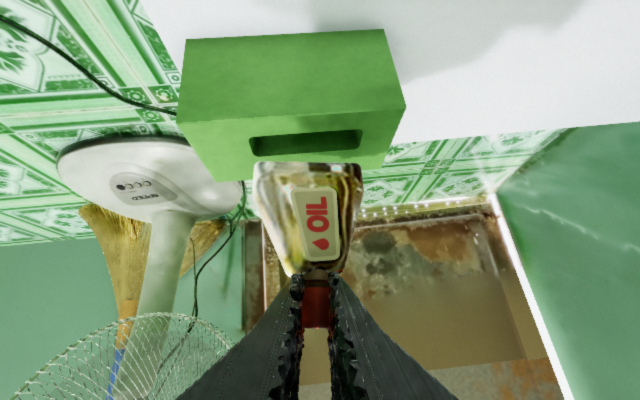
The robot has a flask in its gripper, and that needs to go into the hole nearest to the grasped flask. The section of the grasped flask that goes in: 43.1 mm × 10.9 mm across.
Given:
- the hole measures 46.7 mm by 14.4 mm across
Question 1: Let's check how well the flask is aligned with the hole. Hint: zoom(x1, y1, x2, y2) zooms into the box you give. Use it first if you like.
zoom(170, 30, 520, 380)
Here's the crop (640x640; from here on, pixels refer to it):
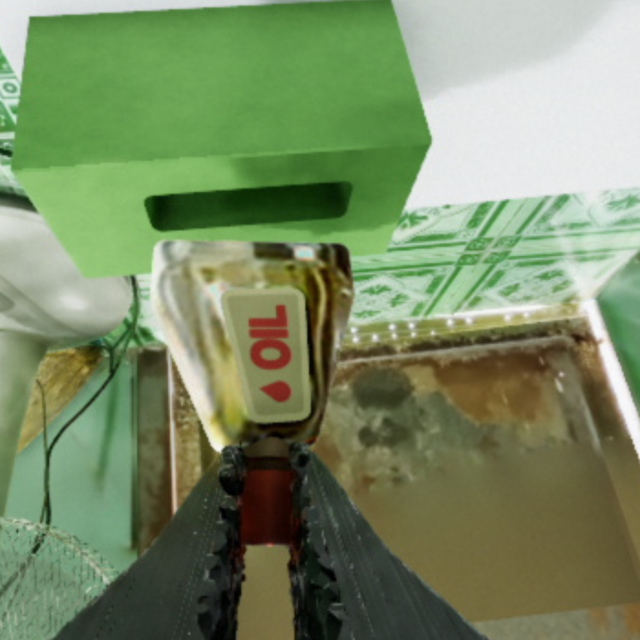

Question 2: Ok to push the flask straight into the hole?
No. Twist the flask 9° counterclockwise, as seen from its tail end. Then slide it straight in.

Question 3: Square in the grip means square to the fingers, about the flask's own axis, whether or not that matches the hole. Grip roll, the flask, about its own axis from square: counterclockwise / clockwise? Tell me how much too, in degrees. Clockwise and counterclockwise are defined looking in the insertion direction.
9° clockwise

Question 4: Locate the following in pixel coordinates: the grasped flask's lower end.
(252, 250)

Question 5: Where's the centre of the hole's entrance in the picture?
(249, 207)

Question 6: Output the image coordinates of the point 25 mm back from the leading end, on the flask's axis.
(261, 356)

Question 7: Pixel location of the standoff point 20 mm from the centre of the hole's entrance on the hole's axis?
(258, 284)

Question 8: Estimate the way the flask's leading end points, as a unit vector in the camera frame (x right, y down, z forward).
[-0.09, -0.91, 0.41]

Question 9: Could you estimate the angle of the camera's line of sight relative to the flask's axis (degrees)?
59

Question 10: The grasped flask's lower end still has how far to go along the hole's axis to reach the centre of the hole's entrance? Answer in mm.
11.2 mm

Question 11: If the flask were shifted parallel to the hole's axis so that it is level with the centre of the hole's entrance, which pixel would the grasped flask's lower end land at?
(247, 209)
